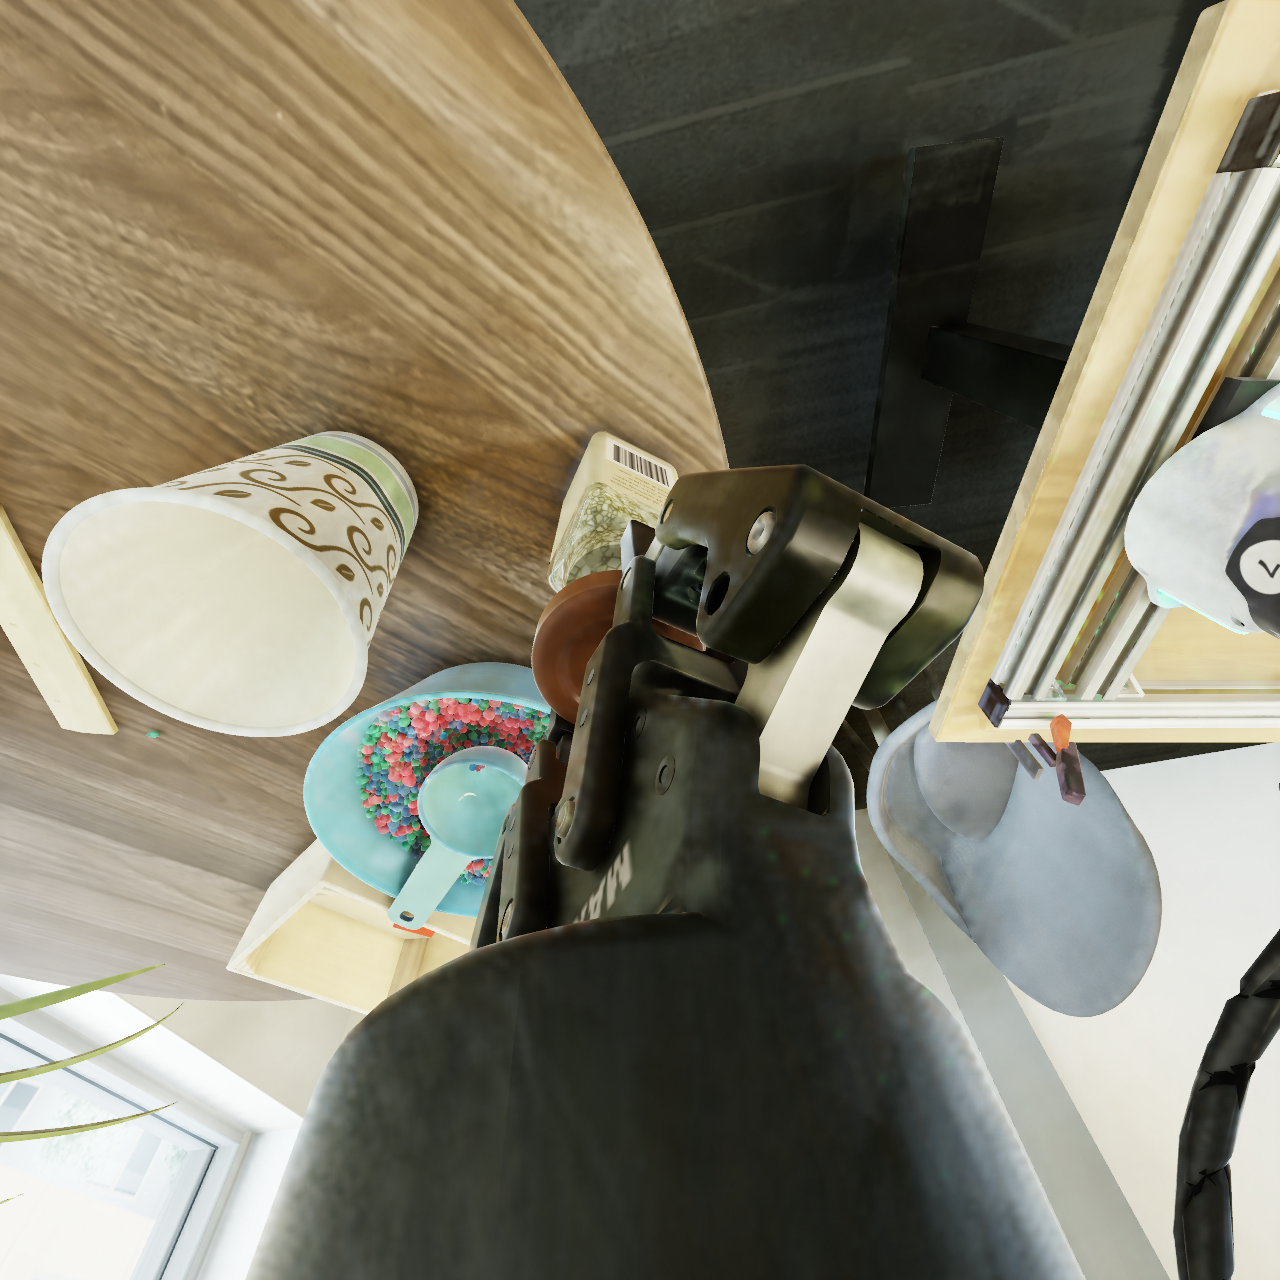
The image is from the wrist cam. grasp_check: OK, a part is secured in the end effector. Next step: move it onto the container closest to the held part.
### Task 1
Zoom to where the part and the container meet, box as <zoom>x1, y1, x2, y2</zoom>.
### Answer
<zoom>490, 420, 800, 730</zoom>
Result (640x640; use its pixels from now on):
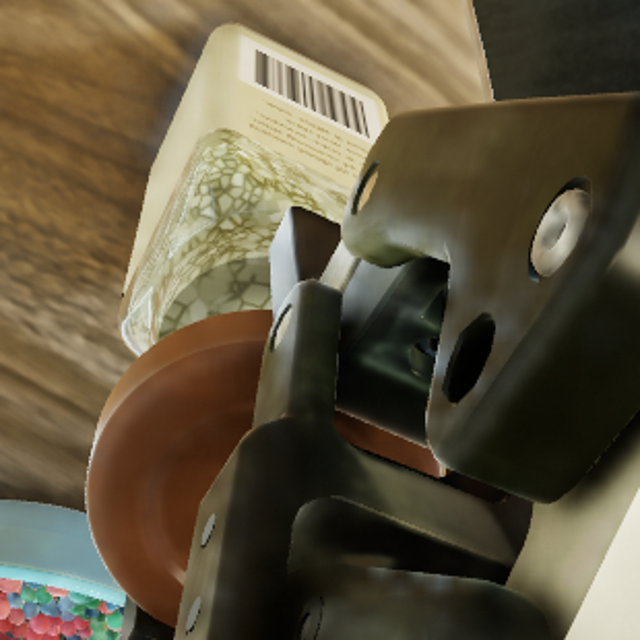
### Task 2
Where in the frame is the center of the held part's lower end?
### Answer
(263, 465)
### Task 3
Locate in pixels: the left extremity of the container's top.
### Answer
(145, 361)
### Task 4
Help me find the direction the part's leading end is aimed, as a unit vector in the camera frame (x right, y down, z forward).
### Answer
[-0.06, -0.50, 0.87]
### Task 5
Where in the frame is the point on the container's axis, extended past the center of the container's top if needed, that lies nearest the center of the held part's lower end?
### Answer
(266, 477)
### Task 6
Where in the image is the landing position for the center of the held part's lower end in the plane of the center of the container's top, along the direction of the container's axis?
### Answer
(262, 349)
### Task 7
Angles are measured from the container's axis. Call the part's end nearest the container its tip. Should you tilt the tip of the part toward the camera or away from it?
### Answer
toward
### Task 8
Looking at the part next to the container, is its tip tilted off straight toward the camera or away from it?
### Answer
Its tip is tilted off away from the camera.
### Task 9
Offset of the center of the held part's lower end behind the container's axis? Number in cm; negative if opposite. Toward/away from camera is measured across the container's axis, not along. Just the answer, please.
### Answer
-0.2
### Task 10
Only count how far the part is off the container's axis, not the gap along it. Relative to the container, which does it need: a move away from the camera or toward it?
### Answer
away
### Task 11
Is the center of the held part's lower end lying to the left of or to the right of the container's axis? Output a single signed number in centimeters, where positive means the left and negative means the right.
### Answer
0.0
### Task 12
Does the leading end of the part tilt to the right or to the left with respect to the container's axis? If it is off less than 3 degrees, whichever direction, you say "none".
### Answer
none
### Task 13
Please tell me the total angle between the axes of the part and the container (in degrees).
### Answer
5 degrees
